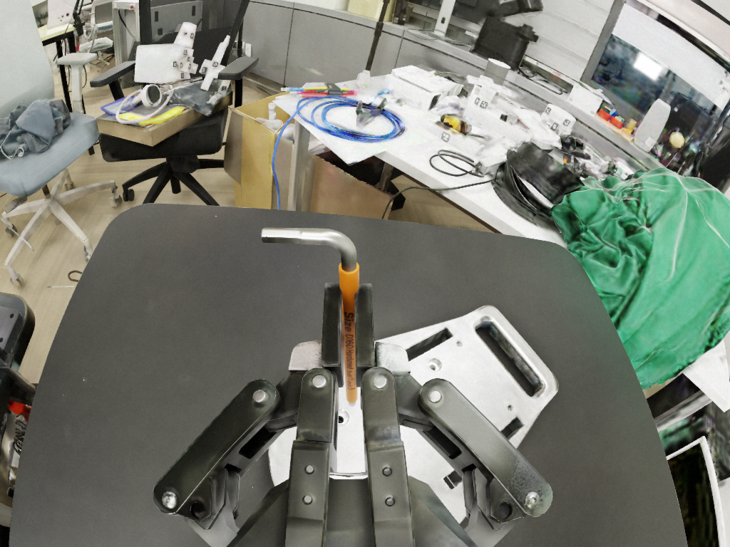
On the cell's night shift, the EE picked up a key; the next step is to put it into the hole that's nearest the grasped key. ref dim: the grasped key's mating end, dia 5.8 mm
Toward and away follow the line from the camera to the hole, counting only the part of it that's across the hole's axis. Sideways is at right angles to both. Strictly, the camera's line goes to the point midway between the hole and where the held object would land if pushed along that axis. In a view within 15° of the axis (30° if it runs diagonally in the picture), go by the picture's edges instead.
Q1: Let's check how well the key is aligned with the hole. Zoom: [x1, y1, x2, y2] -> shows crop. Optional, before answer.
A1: [300, 360, 400, 460]
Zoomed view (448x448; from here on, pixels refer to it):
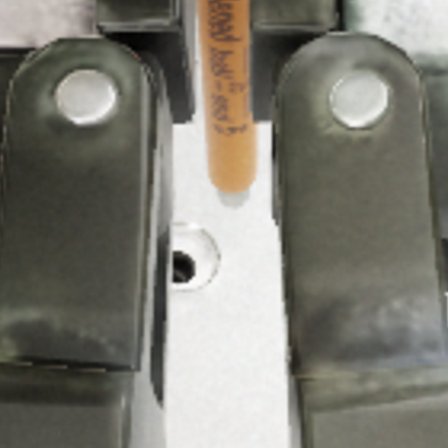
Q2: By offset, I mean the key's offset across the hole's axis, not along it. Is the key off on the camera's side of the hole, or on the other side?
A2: the other side
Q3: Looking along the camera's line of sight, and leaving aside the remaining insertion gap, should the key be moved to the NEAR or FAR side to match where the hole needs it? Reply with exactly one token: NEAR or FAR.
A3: NEAR
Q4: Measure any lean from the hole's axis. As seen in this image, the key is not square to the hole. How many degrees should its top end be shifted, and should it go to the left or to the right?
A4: 10 degrees, to the right
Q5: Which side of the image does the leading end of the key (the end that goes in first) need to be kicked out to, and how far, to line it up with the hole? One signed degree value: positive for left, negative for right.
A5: 10°
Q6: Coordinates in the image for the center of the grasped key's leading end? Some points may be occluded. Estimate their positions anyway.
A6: (233, 197)
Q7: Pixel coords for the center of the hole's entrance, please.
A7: (183, 256)
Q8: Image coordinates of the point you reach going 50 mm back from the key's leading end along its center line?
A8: (228, 62)
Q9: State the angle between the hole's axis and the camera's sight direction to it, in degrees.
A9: 20 degrees
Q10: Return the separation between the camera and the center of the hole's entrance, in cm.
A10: 28.1 cm
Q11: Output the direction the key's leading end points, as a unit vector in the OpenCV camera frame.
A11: [-0.02, 0.67, 0.74]
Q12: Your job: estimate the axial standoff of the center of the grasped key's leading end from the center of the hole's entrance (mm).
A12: 30.4 mm
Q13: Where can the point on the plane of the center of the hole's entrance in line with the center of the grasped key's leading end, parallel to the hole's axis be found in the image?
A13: (204, 255)
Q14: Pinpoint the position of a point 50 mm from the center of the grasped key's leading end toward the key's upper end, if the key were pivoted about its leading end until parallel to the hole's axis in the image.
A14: (297, 67)
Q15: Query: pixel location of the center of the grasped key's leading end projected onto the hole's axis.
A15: (210, 198)
